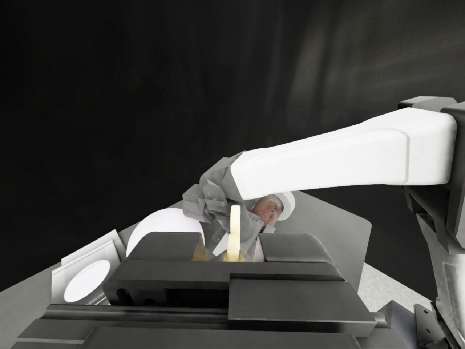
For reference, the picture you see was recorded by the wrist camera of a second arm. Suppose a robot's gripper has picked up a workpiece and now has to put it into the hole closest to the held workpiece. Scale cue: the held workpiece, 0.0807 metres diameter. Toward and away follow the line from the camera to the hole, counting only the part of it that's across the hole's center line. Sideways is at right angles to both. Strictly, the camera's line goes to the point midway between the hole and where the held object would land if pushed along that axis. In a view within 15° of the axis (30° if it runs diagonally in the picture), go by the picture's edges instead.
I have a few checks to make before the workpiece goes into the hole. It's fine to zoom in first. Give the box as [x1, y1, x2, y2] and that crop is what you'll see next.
[210, 160, 310, 260]
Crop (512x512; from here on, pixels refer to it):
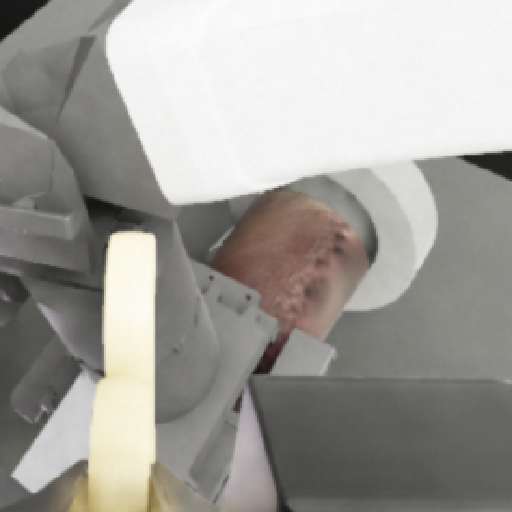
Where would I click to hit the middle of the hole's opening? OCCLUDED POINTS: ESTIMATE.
(314, 226)
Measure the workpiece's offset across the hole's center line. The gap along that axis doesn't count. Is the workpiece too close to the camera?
No.
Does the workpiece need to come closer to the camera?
Yes.
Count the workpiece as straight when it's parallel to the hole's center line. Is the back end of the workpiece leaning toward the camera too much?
No
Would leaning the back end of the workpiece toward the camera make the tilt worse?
No
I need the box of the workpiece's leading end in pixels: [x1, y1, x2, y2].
[248, 188, 368, 290]
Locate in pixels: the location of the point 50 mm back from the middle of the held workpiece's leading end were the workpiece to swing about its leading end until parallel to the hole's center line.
(267, 288)
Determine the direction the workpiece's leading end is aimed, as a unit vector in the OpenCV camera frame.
[0.60, -0.51, 0.61]
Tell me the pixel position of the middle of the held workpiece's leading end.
(305, 240)
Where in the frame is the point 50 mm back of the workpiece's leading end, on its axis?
(267, 295)
